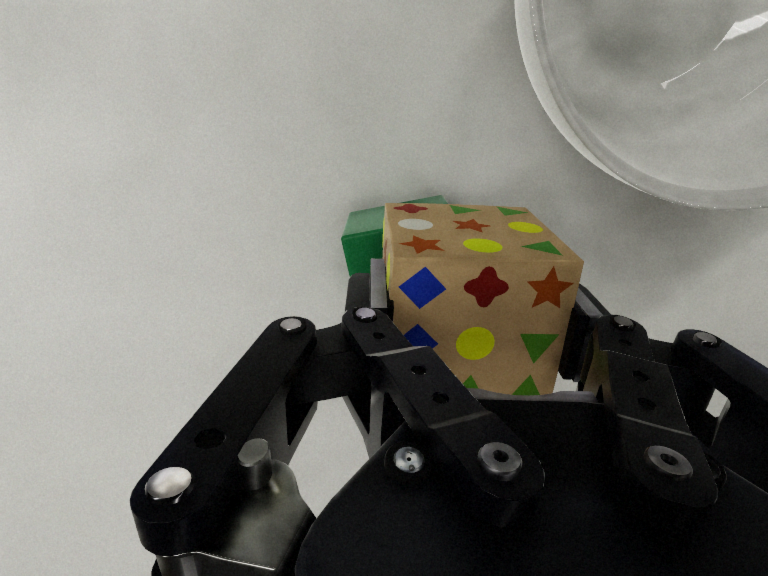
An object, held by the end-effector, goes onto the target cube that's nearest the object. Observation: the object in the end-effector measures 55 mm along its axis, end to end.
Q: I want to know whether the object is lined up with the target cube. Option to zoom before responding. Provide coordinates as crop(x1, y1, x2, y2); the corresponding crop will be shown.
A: crop(290, 30, 640, 380)
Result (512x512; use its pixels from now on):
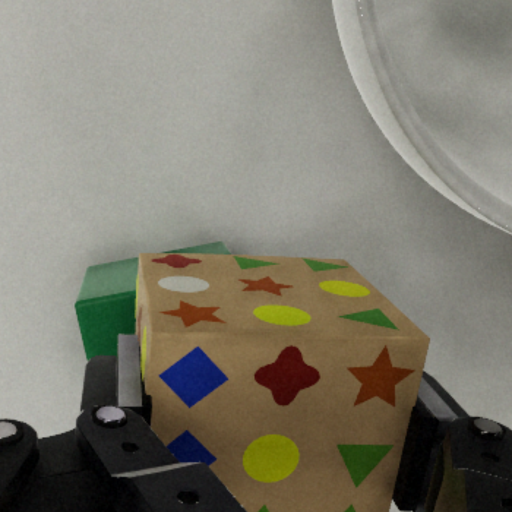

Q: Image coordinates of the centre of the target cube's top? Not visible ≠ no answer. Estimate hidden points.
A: (173, 367)

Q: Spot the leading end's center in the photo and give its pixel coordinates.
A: (232, 348)

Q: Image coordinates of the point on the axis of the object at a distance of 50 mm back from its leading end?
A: (268, 444)

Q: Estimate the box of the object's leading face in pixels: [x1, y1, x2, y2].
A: [130, 249, 345, 434]

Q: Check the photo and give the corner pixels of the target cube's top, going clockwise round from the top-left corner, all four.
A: (72, 302), (245, 270), (267, 427), (107, 455)

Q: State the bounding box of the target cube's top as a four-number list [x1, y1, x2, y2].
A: [72, 270, 267, 455]

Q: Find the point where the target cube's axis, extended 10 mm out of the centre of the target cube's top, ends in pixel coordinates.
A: (174, 379)

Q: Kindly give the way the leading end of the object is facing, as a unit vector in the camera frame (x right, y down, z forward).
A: [-0.02, -0.44, 0.90]

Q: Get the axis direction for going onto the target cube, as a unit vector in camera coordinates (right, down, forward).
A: [0.00, -0.36, 0.93]

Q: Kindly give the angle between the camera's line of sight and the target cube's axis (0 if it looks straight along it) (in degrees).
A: 20 degrees

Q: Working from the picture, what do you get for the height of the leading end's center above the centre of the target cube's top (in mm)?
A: 10 mm

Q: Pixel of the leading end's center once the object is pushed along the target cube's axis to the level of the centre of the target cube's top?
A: (227, 337)

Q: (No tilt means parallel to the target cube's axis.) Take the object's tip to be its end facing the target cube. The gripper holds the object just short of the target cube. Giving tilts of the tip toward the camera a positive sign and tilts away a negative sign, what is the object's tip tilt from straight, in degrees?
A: +5°

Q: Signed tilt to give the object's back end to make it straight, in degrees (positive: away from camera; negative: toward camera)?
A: -5°

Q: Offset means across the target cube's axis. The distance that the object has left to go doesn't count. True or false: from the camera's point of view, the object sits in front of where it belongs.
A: True

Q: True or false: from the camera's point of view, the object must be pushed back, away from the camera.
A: True

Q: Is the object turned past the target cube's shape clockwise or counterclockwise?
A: clockwise
